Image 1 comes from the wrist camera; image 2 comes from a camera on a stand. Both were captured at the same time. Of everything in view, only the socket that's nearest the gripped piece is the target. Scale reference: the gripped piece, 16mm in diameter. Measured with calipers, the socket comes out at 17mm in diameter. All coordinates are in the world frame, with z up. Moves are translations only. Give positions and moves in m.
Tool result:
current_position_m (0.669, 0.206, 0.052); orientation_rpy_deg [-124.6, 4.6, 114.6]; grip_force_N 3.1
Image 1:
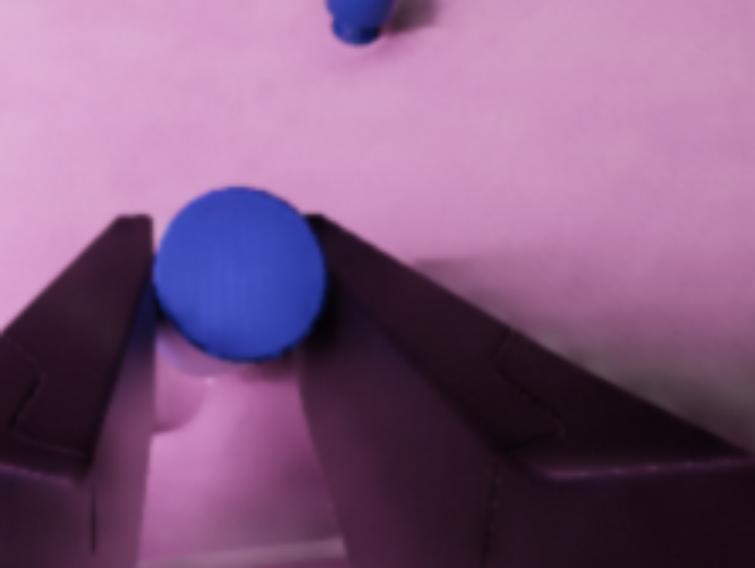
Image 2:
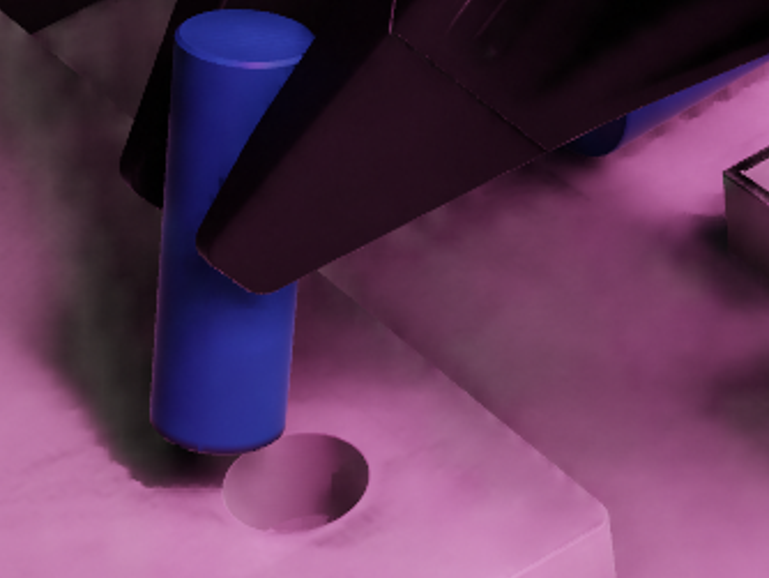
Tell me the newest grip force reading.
3.1 N
